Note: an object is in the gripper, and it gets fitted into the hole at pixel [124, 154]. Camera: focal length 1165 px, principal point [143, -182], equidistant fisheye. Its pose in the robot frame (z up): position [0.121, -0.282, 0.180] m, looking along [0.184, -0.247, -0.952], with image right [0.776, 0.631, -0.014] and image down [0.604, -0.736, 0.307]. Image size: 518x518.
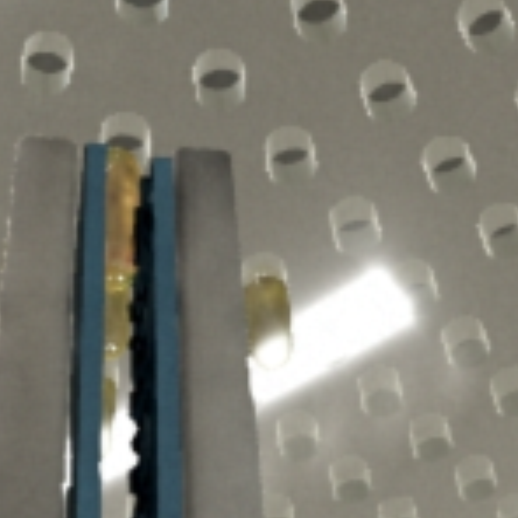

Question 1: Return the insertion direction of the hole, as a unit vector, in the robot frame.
[0.00, 0.00, -1.00]

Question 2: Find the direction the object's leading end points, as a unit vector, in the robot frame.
[-0.16, 0.19, -0.97]

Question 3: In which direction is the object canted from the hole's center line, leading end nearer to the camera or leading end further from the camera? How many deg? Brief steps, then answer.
If it were straight, the object would be seen about 34° from end-on
It's seen about 49° from end-on
Its rear end leans 49 - 34 = 15° further from the camera, so its leading end points nearer to the camera
Final answer: Nearer, 15 degrees

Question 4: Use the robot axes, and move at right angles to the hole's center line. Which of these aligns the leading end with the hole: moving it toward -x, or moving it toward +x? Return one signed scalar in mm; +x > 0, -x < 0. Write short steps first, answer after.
Move to the right ≈ 1.0 mm, along [0.81, 0.59, 0.00]
Move further from the camera ≈ 5.8 mm, along [0.59, -0.81, 0.00]
x: 1.0 × 0.81 + 5.8 × 0.59 = 4.2 mm
Final answer: 4.2

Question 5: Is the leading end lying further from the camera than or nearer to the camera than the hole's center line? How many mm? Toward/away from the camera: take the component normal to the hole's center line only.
Nearer, 5.8 mm

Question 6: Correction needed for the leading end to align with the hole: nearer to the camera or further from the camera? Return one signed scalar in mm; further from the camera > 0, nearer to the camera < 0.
5.8

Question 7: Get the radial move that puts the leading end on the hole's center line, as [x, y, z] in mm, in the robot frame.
[4.2, -4.1, 0.0]

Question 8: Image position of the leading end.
[116, 153]

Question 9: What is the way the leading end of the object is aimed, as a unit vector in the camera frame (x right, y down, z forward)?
[0.02, -0.53, 0.85]

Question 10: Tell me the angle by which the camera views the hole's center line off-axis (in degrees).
35 degrees

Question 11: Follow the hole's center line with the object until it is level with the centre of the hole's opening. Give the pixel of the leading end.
[118, 116]

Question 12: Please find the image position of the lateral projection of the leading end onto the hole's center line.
[122, 193]
